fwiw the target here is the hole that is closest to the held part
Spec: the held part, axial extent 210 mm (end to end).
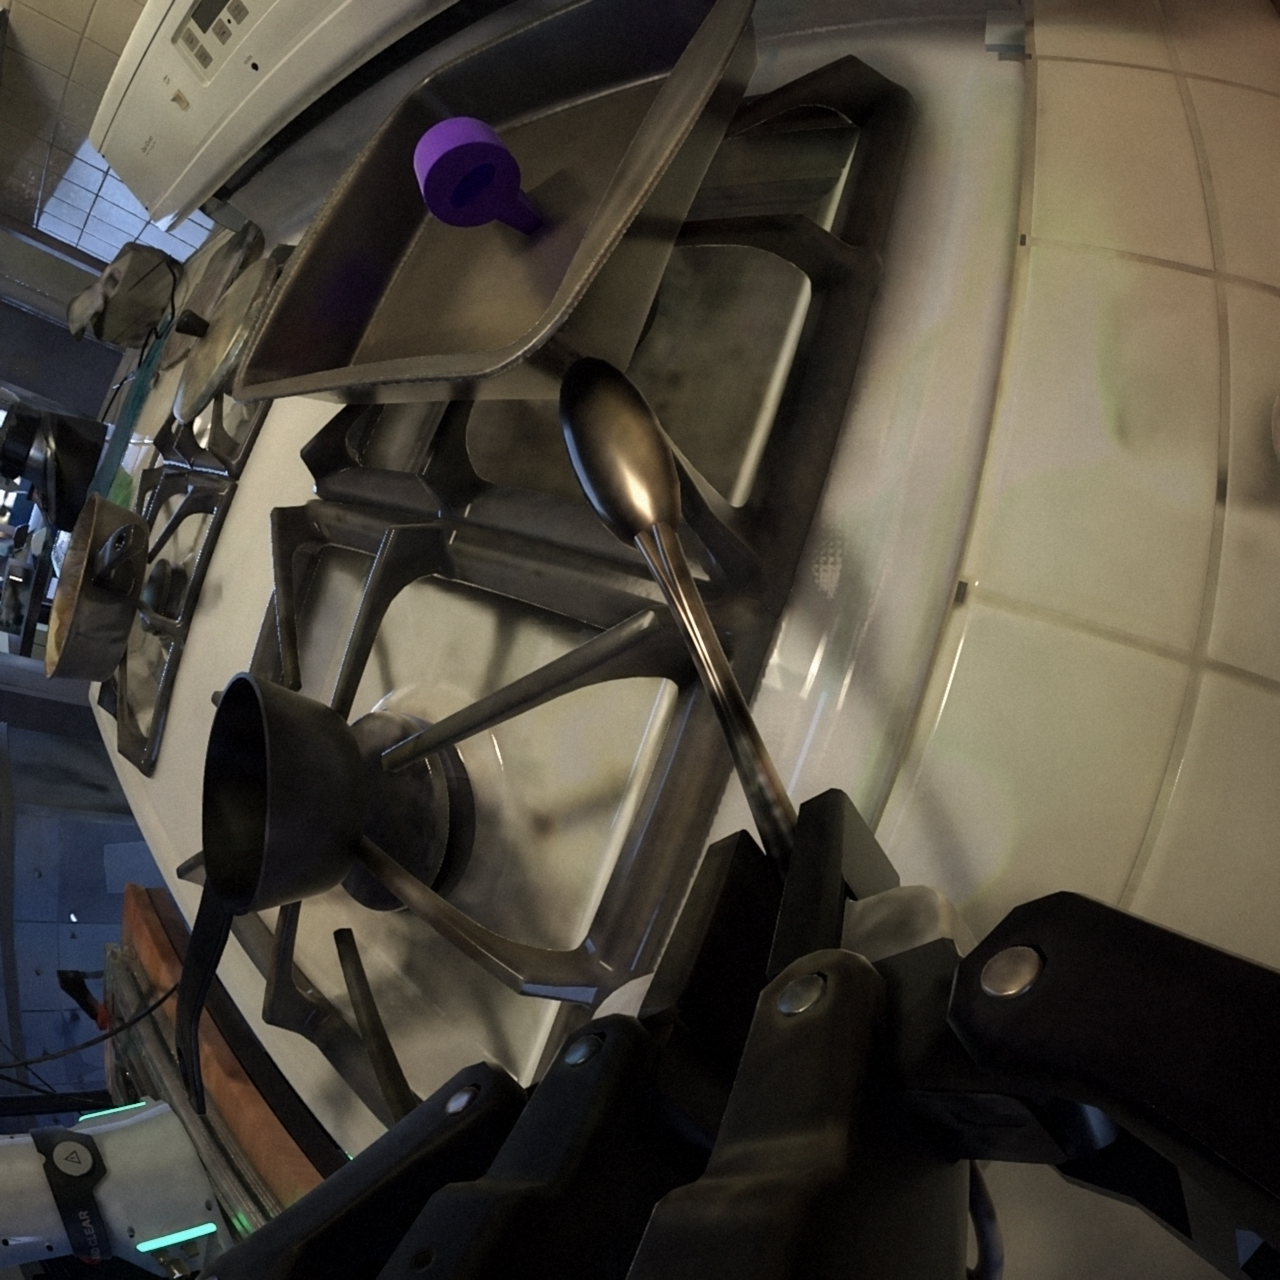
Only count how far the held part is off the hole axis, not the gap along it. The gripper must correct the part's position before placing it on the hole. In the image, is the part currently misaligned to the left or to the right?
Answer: To the right

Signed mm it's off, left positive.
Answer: -3 mm
